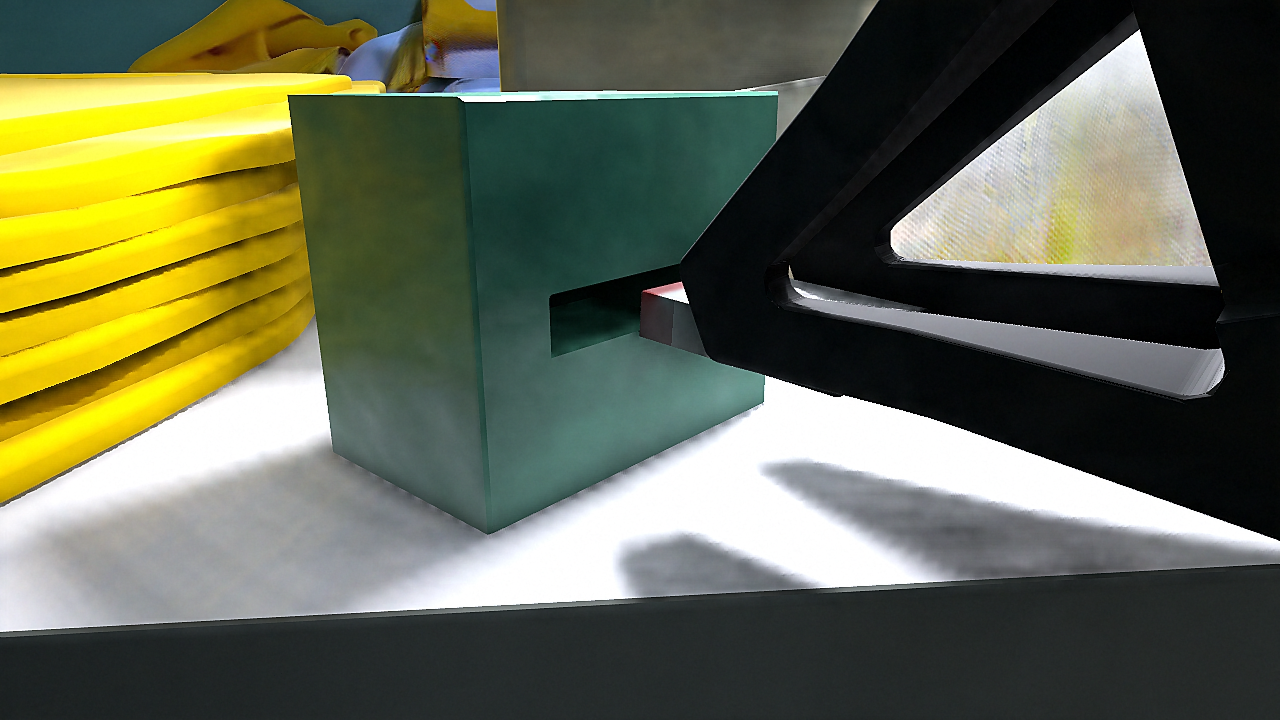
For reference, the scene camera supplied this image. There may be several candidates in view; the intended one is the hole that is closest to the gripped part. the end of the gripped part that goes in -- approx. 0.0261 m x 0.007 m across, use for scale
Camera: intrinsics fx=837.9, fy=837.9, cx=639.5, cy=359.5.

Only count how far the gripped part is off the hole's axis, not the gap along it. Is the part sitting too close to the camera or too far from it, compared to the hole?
Too far
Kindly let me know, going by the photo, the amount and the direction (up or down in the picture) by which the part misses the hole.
Up, 3.4 mm
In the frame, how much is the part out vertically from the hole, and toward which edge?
3.4 mm, toward the top edge
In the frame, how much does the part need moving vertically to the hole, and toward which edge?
3.4 mm, toward the bottom edge
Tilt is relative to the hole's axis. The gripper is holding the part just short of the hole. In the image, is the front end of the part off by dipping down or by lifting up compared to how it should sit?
up
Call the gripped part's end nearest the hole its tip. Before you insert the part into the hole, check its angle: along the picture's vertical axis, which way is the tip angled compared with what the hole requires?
Up
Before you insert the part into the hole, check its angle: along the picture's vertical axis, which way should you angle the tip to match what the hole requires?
Down
